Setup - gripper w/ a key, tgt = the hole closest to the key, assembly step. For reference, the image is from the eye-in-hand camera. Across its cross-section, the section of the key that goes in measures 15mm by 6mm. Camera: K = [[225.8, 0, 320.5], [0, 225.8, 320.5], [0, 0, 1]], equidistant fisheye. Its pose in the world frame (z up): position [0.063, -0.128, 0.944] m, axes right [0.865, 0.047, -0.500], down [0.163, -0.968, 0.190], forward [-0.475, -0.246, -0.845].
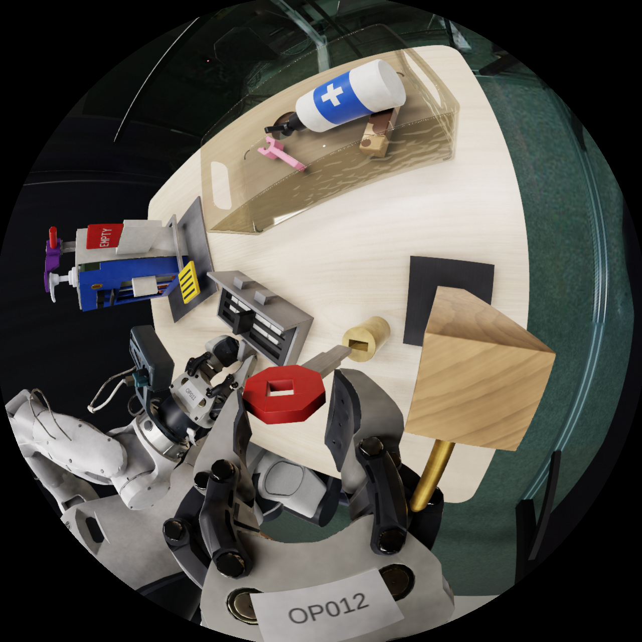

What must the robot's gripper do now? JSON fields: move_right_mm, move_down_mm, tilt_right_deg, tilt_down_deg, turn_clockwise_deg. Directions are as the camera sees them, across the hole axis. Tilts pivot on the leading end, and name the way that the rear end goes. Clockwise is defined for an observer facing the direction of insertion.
{"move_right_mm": 2.8, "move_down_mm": 3.1, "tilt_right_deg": 7, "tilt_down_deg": -6, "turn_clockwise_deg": 0}
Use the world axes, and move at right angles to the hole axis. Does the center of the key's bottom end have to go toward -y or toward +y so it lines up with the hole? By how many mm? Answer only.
-y, 2.9 mm
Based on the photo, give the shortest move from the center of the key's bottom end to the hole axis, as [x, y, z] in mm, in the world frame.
[3.0, -2.9, 0.0]
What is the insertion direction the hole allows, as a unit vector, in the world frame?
[0.00, 0.00, -1.00]
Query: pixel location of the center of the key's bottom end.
[346, 347]
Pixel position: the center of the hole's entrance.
[358, 345]
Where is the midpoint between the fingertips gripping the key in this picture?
[283, 389]
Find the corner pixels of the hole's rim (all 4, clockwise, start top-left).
[349, 339], [368, 342], [367, 351], [348, 347]
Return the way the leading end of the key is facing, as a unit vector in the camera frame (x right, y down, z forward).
[0.59, -0.28, 0.76]
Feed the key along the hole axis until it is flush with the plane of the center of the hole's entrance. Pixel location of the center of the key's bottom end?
[355, 341]
